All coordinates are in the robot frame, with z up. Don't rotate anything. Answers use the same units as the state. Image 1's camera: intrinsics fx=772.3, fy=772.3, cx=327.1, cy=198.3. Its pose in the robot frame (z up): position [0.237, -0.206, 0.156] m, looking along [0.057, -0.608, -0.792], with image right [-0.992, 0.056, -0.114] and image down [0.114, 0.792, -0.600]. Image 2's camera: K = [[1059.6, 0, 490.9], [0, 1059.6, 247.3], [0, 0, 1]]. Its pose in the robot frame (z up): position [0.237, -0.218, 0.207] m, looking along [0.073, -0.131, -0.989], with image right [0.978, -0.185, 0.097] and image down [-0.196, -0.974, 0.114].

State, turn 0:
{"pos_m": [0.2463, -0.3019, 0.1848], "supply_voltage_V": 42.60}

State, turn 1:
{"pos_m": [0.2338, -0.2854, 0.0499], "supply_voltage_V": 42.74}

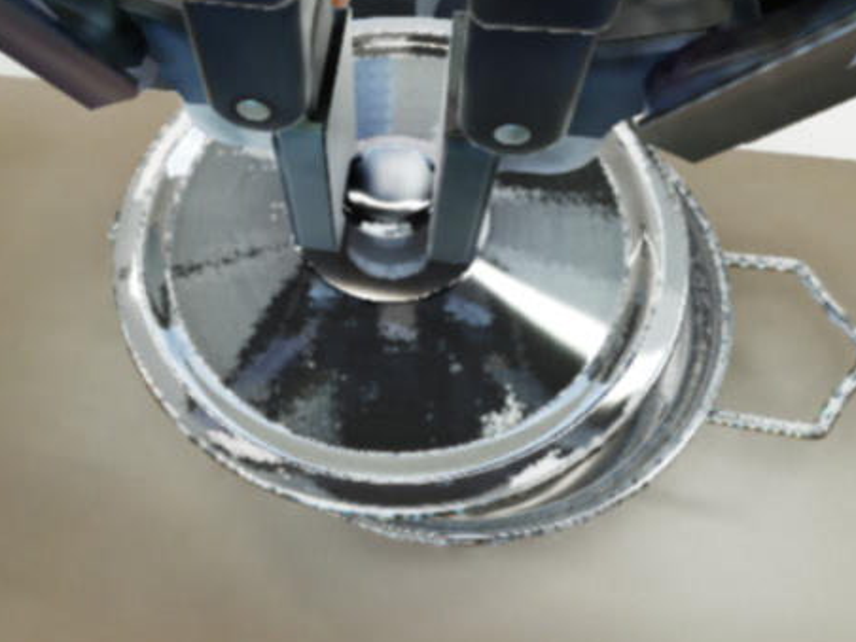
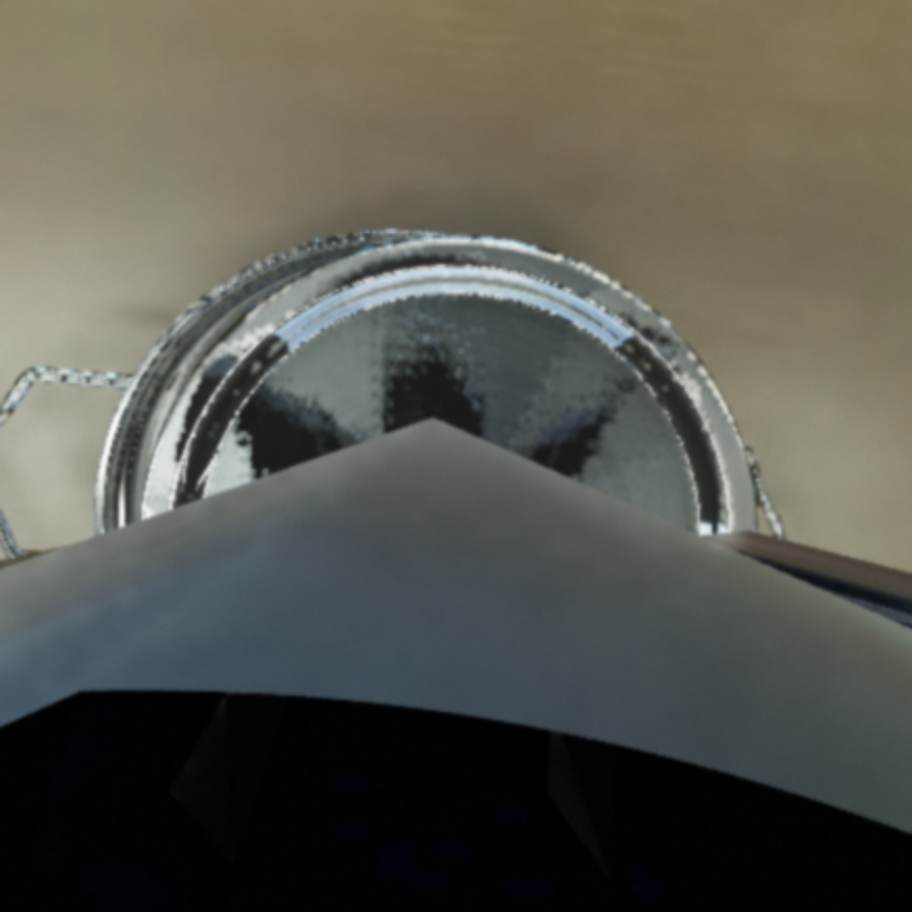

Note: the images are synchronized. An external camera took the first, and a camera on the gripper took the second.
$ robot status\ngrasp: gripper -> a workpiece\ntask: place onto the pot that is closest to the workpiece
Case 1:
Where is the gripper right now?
[0.2338, -0.2854, 0.0499]
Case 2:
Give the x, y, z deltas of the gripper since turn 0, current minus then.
[-0.0125, 0.0165, -0.1349]
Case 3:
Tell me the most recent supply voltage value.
42.74 V
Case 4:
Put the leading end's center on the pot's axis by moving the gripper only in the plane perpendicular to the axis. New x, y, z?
[0.2241, -0.2841, 0.0499]
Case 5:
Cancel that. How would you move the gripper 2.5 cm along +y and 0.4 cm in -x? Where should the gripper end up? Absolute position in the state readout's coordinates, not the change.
[0.2298, -0.2604, 0.0499]
